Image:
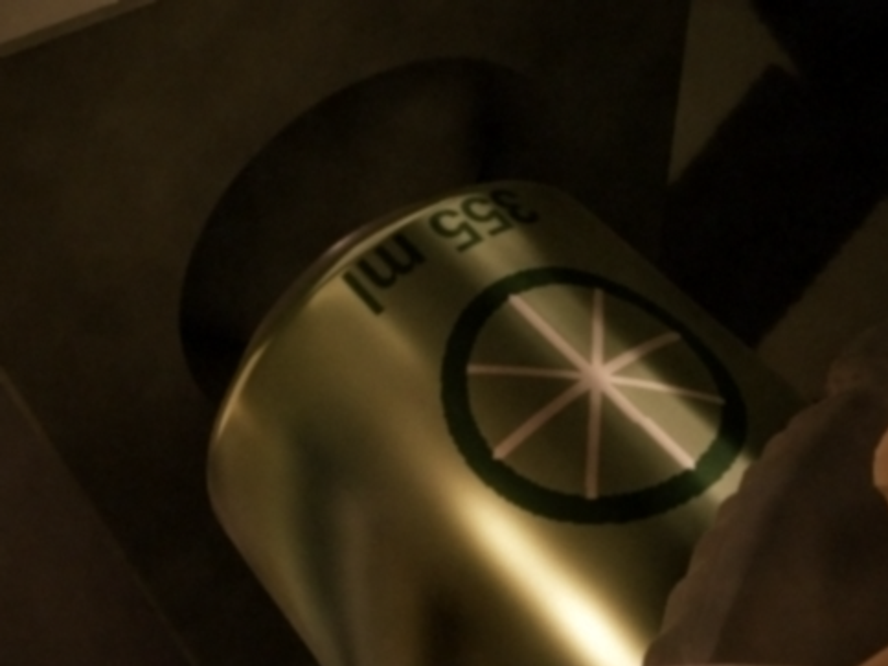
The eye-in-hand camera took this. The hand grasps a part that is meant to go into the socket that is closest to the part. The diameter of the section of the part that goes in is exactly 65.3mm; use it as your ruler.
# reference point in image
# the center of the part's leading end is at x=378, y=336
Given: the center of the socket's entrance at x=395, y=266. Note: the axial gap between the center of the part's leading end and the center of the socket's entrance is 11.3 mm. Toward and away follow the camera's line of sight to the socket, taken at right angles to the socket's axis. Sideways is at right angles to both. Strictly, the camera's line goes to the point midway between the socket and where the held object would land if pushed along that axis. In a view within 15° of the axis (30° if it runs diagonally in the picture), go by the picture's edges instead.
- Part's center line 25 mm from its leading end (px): x=489, y=457
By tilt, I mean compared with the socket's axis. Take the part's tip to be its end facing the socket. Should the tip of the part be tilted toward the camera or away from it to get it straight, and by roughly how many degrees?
Away from the camera, 7°
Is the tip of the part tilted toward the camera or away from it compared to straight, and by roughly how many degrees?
Toward the camera, 7°
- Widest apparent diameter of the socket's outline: 456 px
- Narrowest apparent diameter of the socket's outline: 300 px
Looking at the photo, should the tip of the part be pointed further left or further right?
It should be pointed further right.
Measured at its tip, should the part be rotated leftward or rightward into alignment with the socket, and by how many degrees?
Rightward, 3°
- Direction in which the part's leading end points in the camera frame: [-0.62, -0.64, 0.45]
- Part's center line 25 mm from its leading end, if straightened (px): x=475, y=456
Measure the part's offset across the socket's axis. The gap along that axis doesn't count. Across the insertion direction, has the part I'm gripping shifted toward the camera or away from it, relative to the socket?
It has shifted toward the camera.
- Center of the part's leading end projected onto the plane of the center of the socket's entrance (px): x=341, y=289
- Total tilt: 8°
